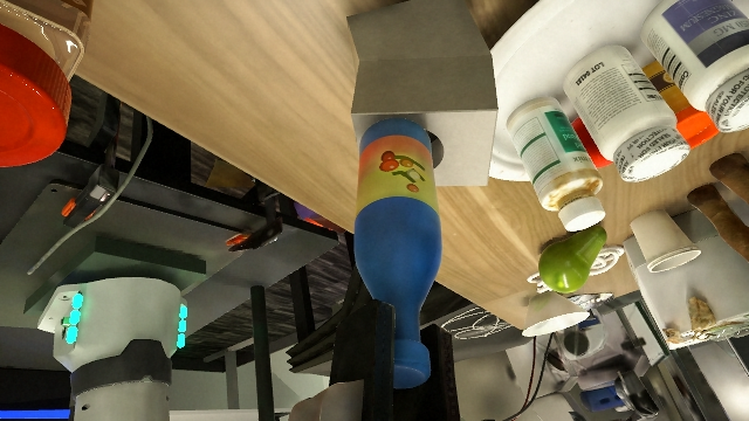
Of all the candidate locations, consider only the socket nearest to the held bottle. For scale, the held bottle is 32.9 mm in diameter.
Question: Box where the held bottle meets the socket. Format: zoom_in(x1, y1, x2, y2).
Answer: zoom_in(200, 0, 610, 410)
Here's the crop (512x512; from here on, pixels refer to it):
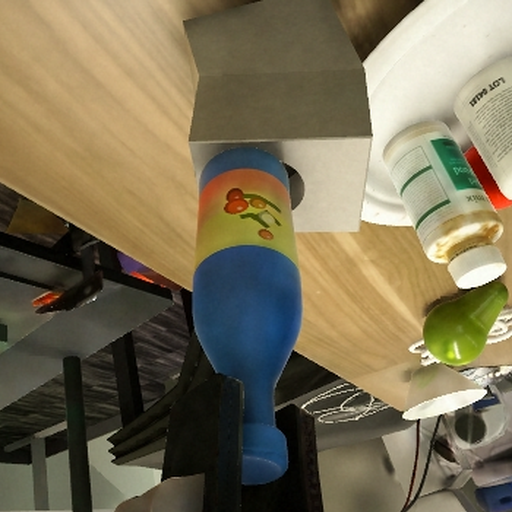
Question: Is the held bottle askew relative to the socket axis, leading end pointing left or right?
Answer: Left
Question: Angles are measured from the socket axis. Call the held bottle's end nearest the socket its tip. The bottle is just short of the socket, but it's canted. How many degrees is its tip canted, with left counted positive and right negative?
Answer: +3.7°
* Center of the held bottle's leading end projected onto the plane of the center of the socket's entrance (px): [244, 173]
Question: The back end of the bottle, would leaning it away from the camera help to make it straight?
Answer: Yes
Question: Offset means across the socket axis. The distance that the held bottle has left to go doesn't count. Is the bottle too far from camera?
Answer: No
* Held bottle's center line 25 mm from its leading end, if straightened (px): [239, 236]
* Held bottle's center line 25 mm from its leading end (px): [245, 228]
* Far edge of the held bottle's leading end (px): [242, 217]
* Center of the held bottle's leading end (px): [243, 183]
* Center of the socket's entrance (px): [260, 190]
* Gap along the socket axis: 4.9 mm
